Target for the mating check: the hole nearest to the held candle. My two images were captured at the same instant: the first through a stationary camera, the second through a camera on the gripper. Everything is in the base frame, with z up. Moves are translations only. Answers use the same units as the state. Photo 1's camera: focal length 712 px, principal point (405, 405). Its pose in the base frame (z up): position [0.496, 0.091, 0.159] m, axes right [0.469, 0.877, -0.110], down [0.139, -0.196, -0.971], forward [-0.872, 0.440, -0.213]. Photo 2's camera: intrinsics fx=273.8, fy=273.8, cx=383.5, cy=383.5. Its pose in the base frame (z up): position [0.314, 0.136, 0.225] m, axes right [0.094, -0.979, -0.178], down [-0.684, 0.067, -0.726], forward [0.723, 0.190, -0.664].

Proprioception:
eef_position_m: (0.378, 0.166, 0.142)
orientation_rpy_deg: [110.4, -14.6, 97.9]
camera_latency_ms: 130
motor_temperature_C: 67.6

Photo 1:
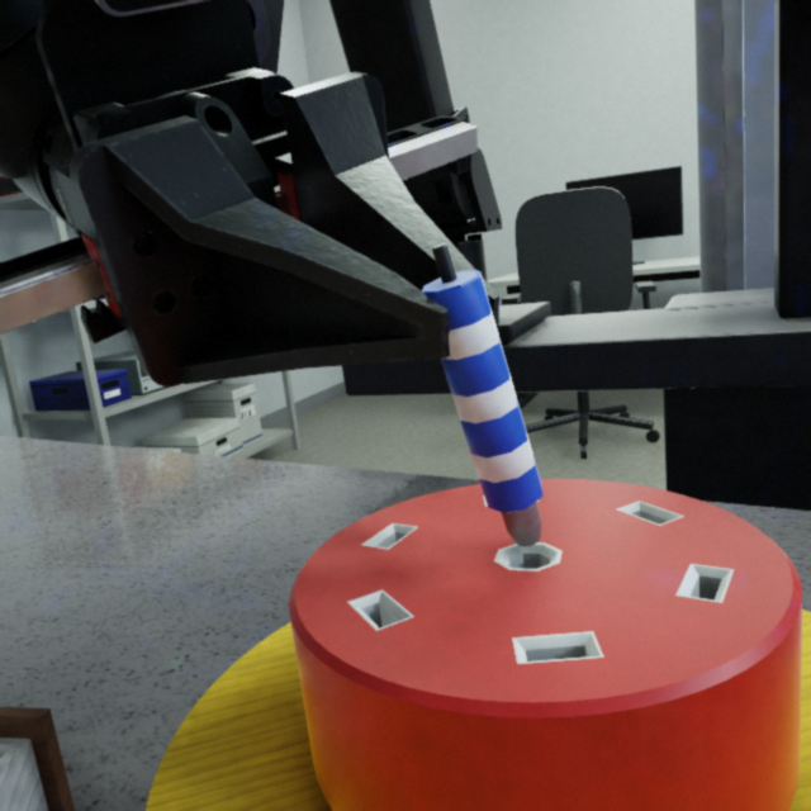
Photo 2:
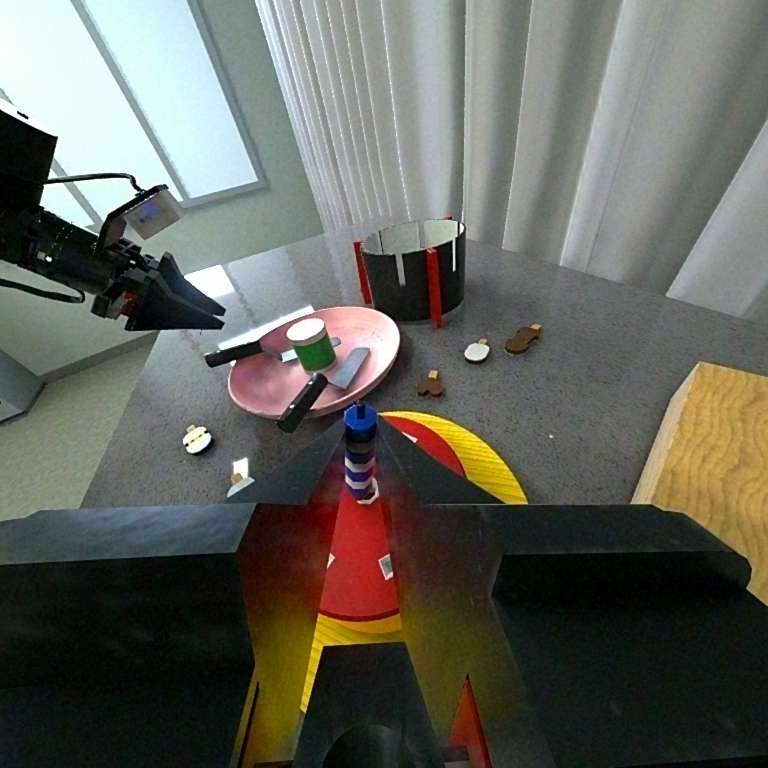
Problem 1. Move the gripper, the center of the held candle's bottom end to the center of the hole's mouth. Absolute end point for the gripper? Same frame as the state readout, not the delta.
(0.382, 0.163, 0.140)
